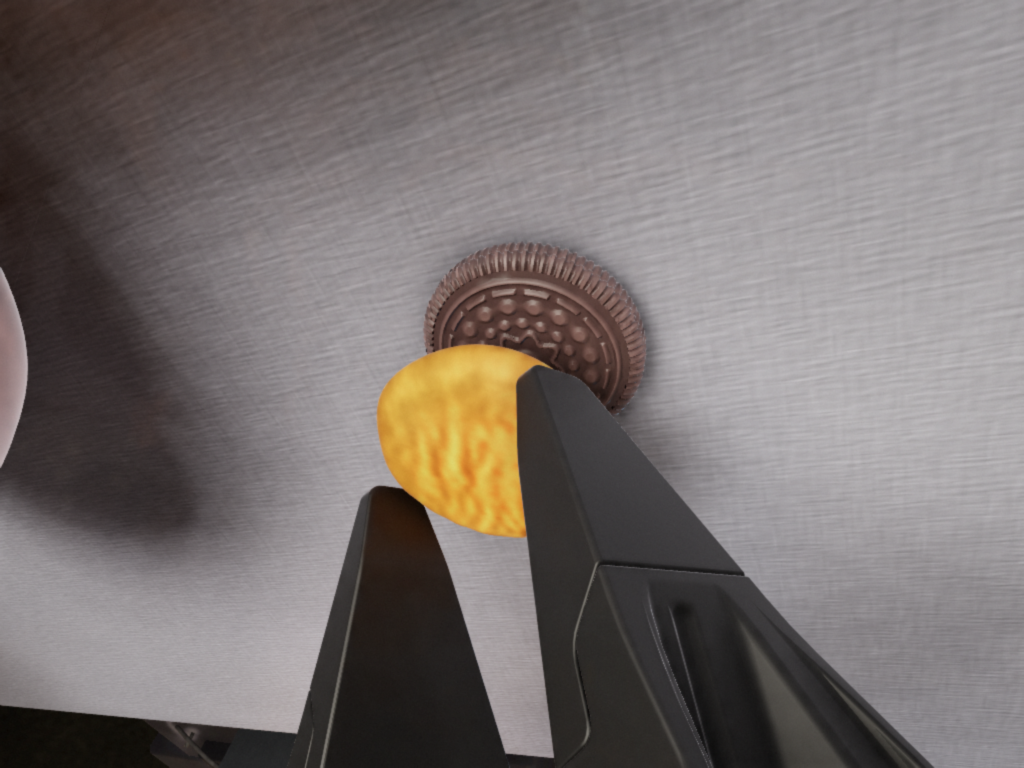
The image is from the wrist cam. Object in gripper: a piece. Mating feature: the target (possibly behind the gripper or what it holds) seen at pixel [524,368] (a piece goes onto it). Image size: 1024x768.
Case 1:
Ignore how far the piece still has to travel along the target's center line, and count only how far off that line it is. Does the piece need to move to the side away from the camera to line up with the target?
No
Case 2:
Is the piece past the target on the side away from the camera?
Yes
